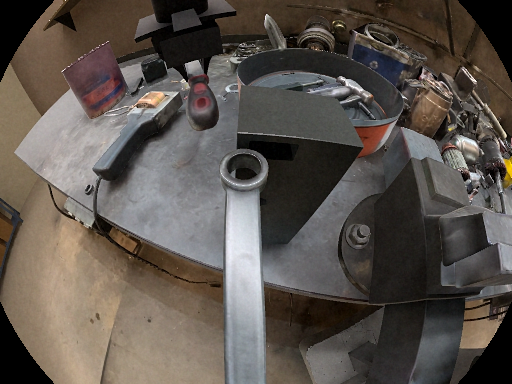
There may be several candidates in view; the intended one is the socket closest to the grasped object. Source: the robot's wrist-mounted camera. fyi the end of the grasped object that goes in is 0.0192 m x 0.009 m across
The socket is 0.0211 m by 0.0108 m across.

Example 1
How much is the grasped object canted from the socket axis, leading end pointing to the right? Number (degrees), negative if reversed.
0
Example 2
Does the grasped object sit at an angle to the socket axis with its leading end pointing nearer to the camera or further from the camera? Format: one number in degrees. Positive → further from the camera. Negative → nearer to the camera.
1
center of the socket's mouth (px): (272, 151)
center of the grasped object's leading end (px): (244, 155)
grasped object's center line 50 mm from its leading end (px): (242, 277)
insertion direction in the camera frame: [-0.02, -0.85, 0.53]
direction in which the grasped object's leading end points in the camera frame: [-0.02, -0.84, 0.54]
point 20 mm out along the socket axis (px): (277, 190)
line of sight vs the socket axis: 46°
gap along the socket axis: 1.1 mm
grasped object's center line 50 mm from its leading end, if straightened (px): (243, 277)
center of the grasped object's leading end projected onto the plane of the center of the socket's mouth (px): (244, 153)
